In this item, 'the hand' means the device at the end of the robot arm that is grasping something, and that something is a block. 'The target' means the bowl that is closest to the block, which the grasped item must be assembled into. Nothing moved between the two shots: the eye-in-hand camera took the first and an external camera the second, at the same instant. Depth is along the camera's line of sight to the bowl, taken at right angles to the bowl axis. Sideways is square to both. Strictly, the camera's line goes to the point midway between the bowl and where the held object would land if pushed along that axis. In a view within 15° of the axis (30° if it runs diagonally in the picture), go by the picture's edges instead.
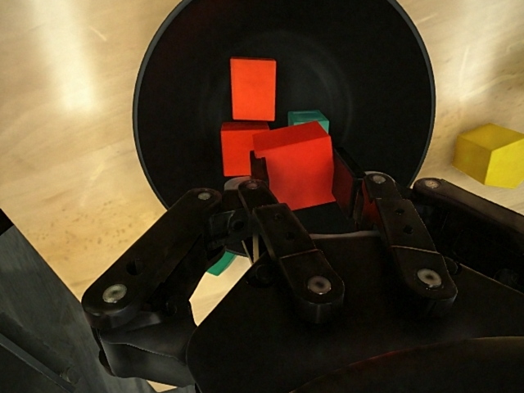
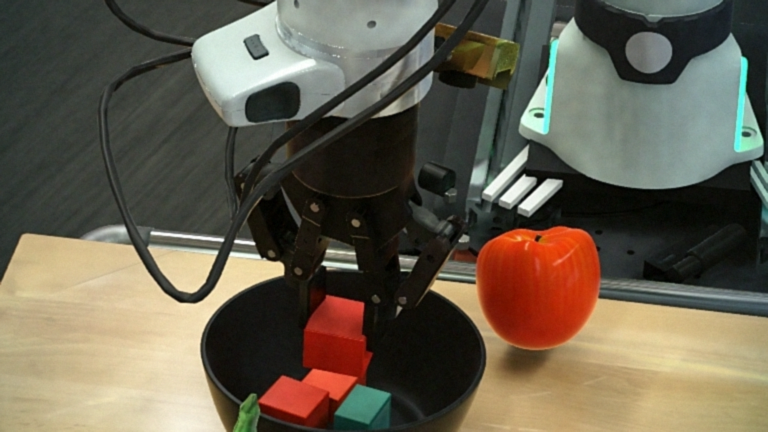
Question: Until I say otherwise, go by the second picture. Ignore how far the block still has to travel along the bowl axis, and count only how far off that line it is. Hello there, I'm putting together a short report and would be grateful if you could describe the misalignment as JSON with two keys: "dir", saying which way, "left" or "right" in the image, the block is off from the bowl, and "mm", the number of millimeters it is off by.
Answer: {"dir": "left", "mm": 2}
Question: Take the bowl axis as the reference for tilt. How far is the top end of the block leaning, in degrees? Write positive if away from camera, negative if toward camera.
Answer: -3°
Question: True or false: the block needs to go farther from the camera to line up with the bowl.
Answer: True
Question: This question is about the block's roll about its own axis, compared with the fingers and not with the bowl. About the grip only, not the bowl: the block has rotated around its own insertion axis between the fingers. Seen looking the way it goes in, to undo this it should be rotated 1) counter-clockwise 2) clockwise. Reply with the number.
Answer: 2
